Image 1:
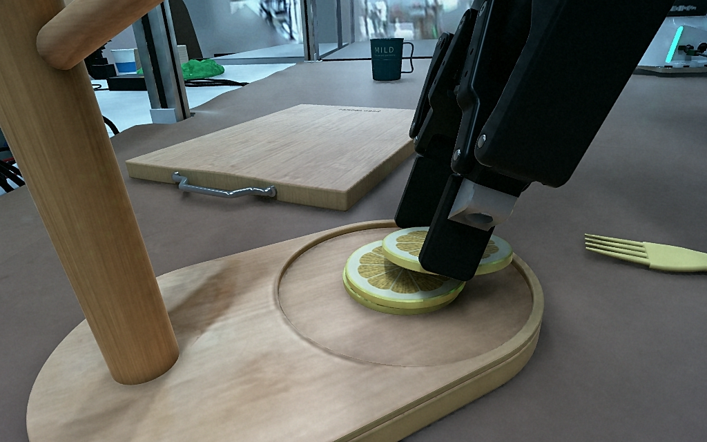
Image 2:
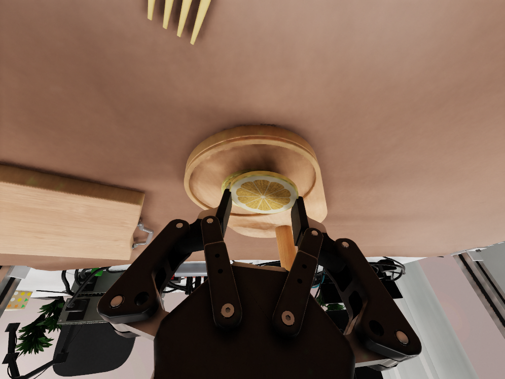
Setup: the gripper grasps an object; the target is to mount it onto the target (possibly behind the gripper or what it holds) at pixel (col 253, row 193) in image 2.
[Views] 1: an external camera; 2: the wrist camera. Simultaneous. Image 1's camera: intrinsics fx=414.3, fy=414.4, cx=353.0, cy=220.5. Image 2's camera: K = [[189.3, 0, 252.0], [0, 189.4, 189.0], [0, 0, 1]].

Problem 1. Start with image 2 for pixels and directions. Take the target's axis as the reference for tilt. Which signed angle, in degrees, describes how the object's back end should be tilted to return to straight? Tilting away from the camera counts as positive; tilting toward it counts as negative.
+3°
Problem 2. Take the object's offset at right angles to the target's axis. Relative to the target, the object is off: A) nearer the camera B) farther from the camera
A
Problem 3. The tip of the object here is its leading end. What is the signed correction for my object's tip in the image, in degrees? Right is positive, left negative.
-10°
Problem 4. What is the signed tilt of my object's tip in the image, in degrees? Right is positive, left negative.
10°
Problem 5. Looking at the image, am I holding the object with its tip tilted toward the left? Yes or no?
No
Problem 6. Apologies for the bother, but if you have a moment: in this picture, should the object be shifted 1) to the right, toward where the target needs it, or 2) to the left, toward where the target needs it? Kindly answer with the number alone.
2
